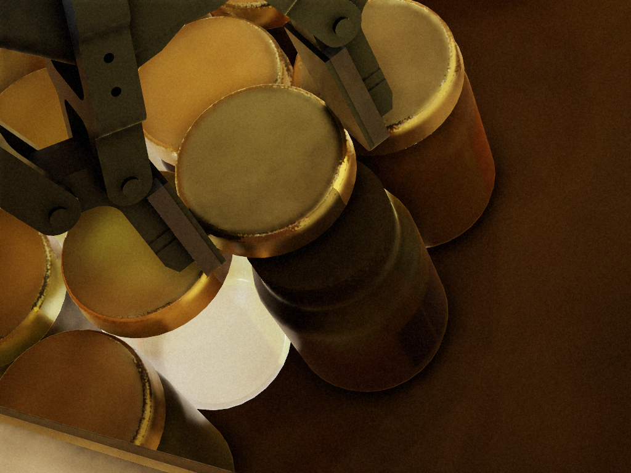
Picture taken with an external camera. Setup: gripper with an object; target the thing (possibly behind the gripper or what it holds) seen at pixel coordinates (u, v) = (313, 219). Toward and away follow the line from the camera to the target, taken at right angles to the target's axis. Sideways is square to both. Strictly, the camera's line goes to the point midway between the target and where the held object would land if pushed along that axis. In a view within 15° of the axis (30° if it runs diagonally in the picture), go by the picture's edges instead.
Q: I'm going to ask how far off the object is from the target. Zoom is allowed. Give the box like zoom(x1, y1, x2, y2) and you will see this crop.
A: zoom(70, 10, 460, 400)
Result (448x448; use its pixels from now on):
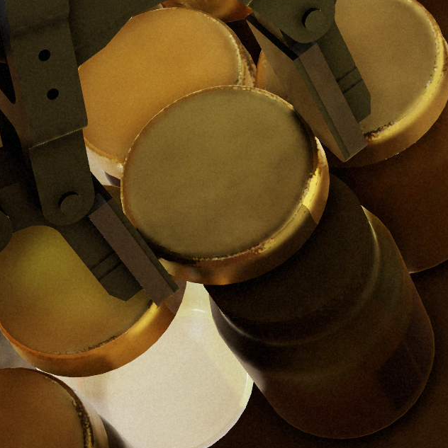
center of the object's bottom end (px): (228, 191)
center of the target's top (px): (280, 241)
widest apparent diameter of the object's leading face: 208 px
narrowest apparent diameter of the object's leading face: 176 px
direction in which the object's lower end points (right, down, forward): [0.22, 0.42, 0.88]
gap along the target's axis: 5.5 mm
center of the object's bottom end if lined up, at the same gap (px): (274, 230)
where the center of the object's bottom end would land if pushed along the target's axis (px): (234, 202)
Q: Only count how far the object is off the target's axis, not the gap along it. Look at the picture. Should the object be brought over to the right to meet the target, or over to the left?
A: right
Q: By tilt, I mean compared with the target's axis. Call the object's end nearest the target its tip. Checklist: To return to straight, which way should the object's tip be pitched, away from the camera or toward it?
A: The tip should be pitched 3° toward the camera.
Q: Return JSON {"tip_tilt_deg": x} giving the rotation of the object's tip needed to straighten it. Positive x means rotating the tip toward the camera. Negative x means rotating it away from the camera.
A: {"tip_tilt_deg": 3}
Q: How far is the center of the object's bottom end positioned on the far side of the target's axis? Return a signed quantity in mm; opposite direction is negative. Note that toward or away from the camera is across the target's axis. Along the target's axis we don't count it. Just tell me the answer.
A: 16.8
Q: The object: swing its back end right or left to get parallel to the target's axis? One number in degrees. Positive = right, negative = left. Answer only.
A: -1
